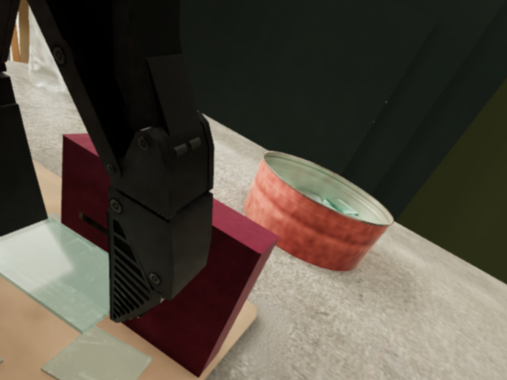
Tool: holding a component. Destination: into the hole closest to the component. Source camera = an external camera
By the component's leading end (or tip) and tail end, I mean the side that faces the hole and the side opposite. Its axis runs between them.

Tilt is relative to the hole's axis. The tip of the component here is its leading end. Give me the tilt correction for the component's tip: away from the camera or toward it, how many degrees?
Away from the camera, 3.6°
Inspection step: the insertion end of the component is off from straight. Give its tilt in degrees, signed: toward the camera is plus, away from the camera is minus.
3.6°
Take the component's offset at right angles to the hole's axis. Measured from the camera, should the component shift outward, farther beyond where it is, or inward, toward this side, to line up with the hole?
Outward
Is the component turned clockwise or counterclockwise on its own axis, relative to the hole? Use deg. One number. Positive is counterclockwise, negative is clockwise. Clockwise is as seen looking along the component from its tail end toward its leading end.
0.8
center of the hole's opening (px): [125, 244]
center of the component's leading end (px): [99, 249]
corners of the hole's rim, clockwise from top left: [82, 213], [172, 272], [170, 278], [82, 219]
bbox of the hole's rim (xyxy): [82, 213, 172, 278]
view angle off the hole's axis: 49.3°
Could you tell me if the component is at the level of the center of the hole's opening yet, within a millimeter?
no
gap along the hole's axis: 22.2 mm
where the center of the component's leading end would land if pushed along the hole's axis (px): [127, 237]
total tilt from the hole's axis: 5.9°
